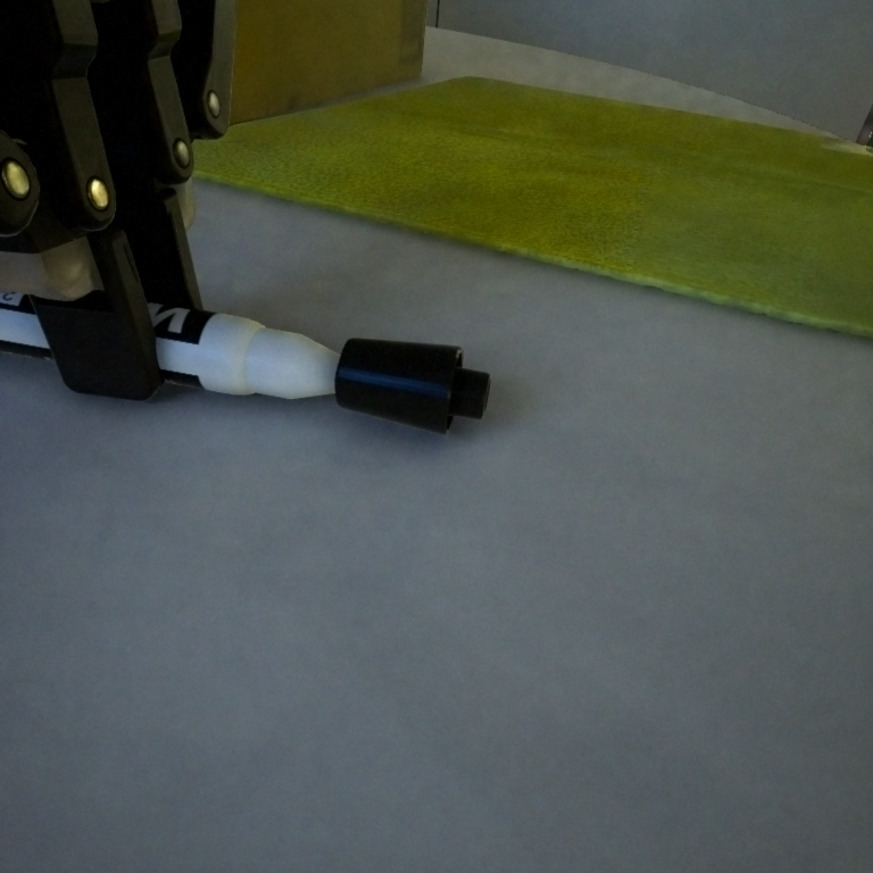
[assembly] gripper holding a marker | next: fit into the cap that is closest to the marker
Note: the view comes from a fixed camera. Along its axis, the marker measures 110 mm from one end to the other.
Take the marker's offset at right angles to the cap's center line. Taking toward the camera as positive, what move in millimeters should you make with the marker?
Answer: 2 mm

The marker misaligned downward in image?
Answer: Yes
